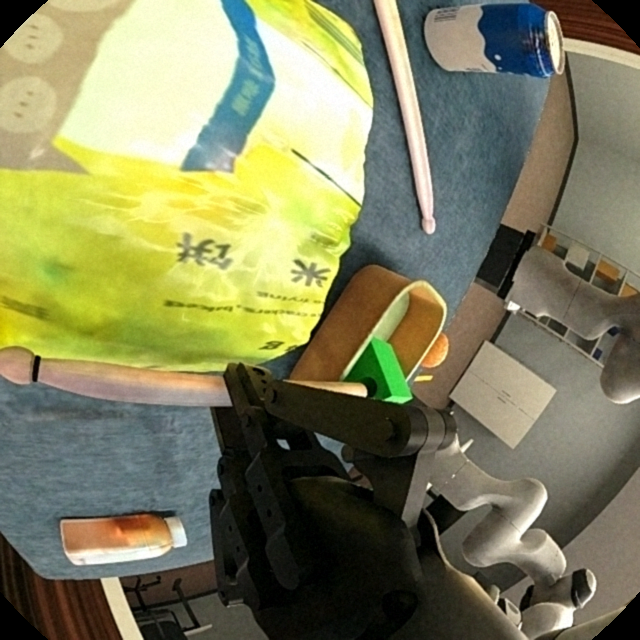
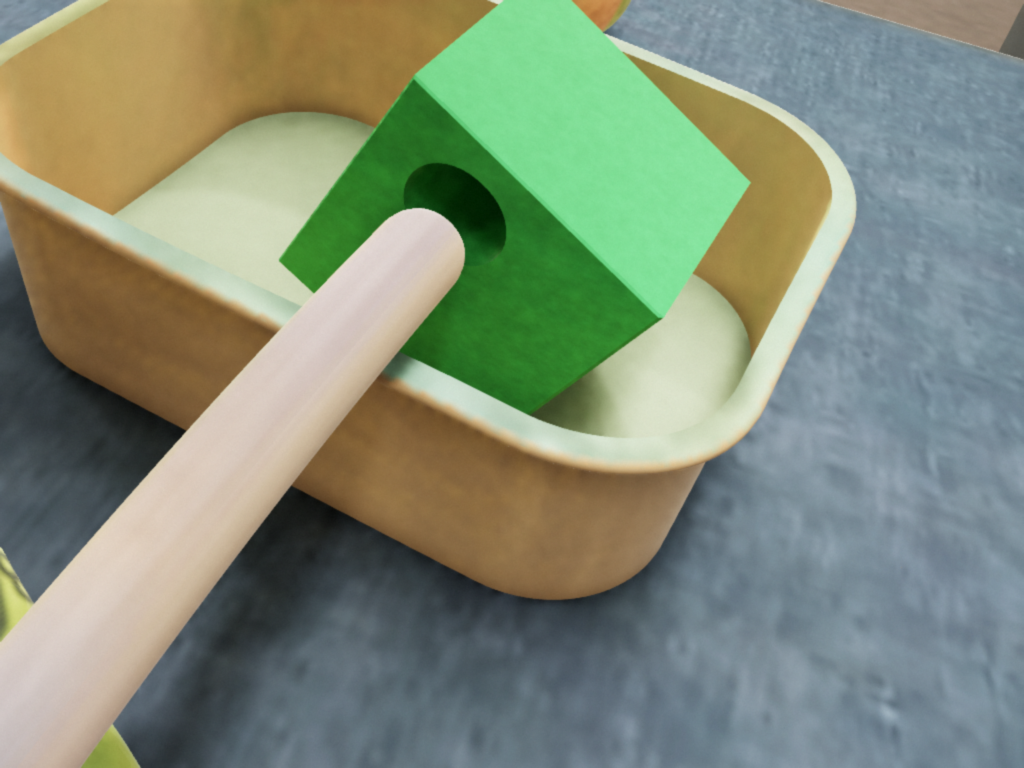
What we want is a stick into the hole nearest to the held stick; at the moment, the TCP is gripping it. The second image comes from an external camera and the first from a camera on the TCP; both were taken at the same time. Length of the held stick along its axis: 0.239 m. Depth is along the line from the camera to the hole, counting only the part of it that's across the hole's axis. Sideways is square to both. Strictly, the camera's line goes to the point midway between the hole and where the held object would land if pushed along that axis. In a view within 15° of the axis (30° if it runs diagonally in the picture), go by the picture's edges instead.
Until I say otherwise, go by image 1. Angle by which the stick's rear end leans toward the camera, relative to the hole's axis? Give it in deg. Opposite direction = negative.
0
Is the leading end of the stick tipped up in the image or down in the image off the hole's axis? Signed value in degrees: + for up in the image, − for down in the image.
5
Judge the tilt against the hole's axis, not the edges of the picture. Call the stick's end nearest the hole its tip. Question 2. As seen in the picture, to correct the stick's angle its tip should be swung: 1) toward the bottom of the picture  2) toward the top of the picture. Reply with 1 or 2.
1
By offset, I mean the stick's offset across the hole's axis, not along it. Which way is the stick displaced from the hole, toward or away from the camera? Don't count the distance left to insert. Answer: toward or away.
toward
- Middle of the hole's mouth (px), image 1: [366, 388]
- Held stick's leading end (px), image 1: [361, 392]
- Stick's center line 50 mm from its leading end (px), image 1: [323, 392]
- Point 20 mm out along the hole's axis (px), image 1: [354, 386]
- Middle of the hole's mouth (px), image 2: [454, 216]
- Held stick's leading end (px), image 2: [432, 237]
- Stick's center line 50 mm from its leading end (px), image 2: [272, 430]
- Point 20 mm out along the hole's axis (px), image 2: [394, 277]
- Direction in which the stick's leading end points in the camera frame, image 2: [0.39, -0.61, 0.69]
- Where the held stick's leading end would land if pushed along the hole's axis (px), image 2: [466, 202]
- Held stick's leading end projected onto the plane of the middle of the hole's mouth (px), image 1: [368, 392]
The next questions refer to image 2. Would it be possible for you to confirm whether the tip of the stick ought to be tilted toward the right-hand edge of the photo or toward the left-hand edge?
It ought to be tilted toward the right-hand edge.
